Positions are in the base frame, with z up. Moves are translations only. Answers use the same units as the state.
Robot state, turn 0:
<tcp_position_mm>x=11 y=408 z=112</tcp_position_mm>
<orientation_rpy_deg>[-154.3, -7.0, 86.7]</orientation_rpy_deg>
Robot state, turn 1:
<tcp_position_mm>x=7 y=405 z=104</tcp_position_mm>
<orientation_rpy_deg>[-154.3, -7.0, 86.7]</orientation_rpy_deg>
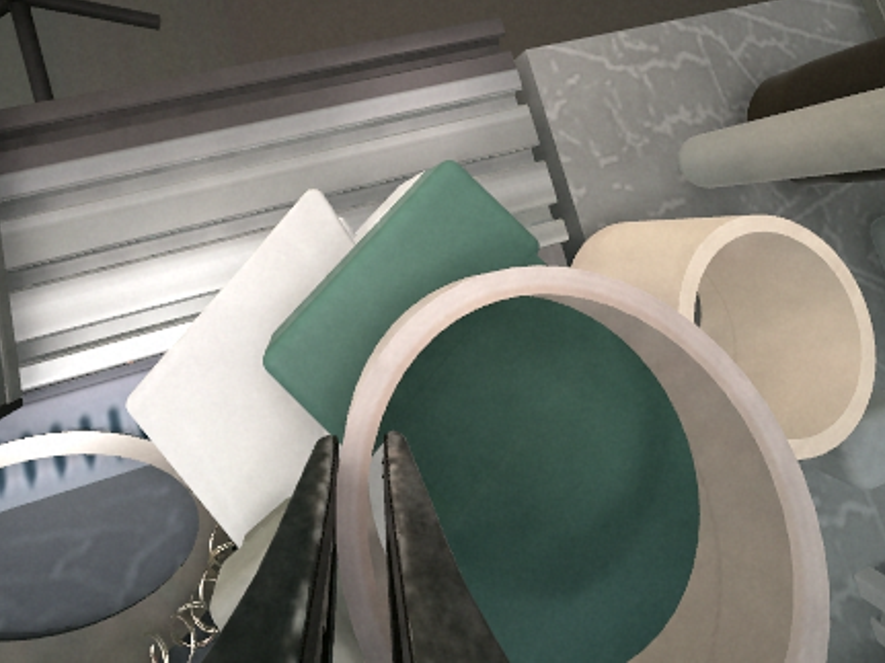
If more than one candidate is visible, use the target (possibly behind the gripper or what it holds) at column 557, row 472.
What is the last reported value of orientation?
[-154.3, -7.0, 86.7]
